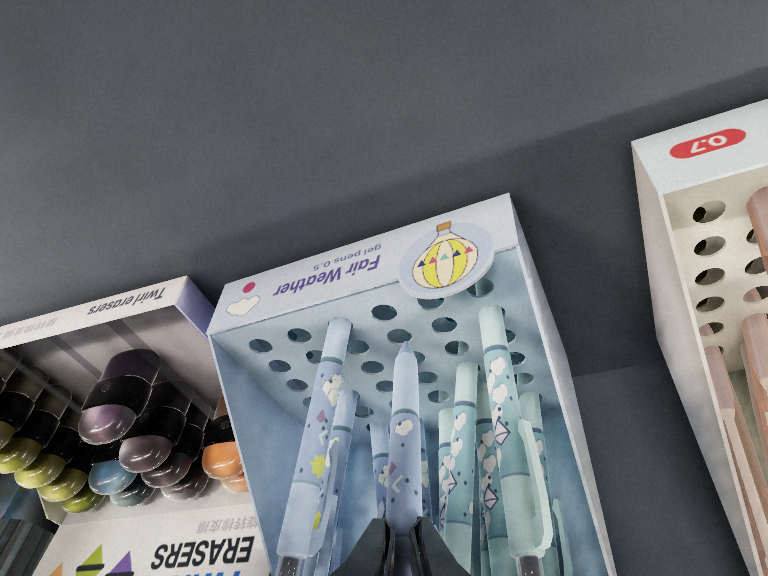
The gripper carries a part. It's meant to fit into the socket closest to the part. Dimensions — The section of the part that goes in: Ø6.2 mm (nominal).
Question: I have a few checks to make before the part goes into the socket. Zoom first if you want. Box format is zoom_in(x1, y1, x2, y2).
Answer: zoom_in(320, 300, 450, 430)
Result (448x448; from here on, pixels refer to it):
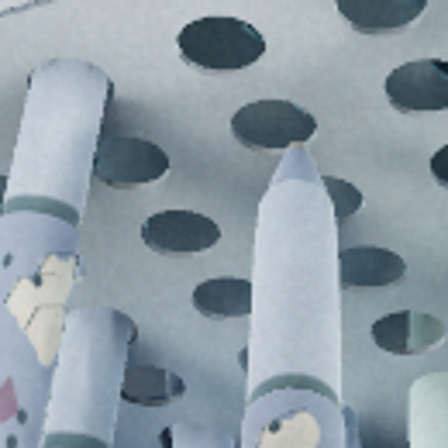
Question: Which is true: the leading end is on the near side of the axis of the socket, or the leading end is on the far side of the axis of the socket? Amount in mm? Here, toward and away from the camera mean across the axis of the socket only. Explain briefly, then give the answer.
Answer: Leading end at x=297, y=148, socket at x=273, y=127
Gap along the axis ≈ 5.8 mm
Pushed straight in, it lands at x=298, y=114
Its miss has a component of 12.8 px to the near side
Scale that way ≈ 4.9 px/mm
Offset = 12.8 / 4.9 = 2.6 mm
Answer: 2.6 mm to the near side
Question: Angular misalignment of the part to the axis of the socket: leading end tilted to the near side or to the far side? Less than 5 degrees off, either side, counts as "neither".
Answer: Far side
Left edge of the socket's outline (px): x=230, y=125
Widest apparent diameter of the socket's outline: 86 px
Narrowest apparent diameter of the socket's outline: 56 px
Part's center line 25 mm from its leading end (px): x=295, y=266
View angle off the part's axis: 34 degrees
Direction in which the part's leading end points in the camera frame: [0.05, -0.48, 0.88]
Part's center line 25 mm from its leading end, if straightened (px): x=294, y=305
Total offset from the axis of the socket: 4.1 mm
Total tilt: 16 degrees
